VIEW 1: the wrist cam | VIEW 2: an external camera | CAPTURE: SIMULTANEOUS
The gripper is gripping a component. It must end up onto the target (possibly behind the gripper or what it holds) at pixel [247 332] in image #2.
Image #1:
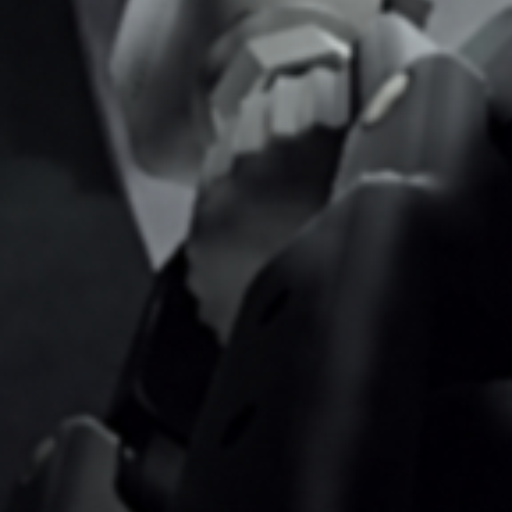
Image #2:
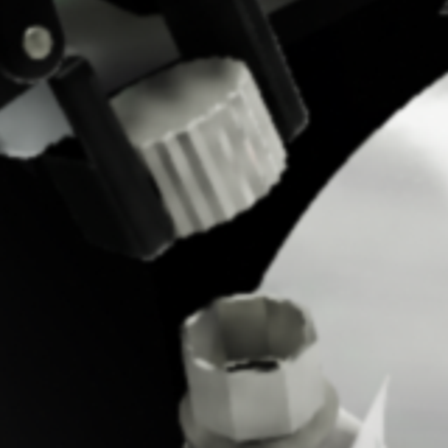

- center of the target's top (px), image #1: (318, 141)
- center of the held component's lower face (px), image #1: (337, 198)
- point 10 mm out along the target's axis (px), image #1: (336, 165)
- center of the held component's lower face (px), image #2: (201, 187)
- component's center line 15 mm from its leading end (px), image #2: (170, 119)
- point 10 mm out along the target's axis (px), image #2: (241, 290)
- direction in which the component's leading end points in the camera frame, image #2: [0.43, 0.82, 0.39]
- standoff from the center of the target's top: 30.8 mm
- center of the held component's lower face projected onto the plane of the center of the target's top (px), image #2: (222, 321)
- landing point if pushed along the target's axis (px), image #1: (282, 118)
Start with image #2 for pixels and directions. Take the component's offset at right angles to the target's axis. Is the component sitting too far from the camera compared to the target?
Yes
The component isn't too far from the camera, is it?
Yes, it is.
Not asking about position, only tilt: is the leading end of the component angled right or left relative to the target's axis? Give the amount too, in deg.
right, 15 degrees
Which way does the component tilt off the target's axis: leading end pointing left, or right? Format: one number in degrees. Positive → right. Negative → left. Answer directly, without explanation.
+15
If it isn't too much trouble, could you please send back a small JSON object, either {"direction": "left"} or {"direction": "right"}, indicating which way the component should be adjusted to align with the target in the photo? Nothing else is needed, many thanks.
{"direction": "right"}
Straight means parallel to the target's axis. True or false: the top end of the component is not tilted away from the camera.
False
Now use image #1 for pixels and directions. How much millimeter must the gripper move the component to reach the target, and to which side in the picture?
5.4 mm to the right
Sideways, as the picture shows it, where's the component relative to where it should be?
Too far left
